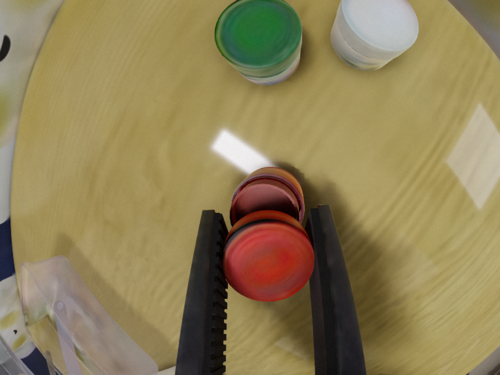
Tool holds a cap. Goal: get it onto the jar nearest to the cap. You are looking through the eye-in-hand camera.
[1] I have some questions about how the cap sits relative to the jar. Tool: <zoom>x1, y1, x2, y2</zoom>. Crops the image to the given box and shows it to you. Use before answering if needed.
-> <zoom>170, 160, 350, 340</zoom>
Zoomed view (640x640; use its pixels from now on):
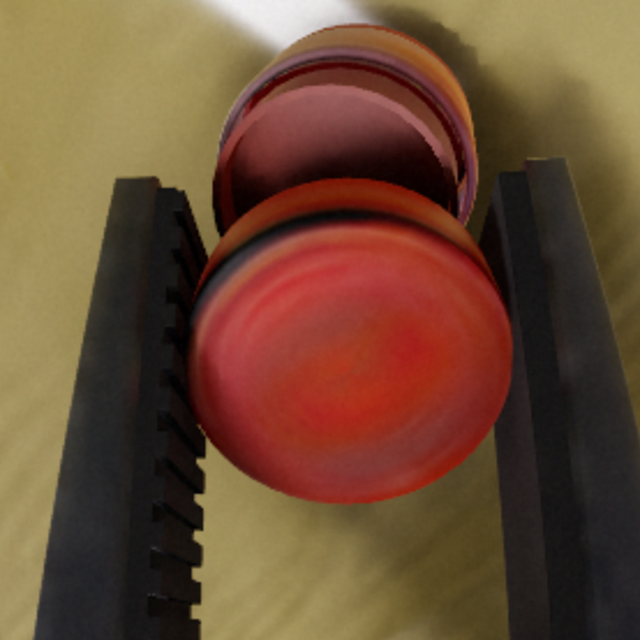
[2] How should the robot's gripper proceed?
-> Tilt the cap's rear end 6 degrees left and 6 degrees away from the camera, pivoting on its leading end. Shift the cap 5.0 mm left and 10.9 mm towards the camera. Then push it straight on.
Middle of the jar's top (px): [333, 207]
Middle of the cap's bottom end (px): [346, 323]
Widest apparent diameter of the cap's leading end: 301 px
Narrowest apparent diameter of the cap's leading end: 271 px
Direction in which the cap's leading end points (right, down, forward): [0.06, -0.16, 0.99]
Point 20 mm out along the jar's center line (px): [304, 287]
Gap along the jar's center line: 5.0 mm
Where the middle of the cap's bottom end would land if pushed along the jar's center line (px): [351, 303]
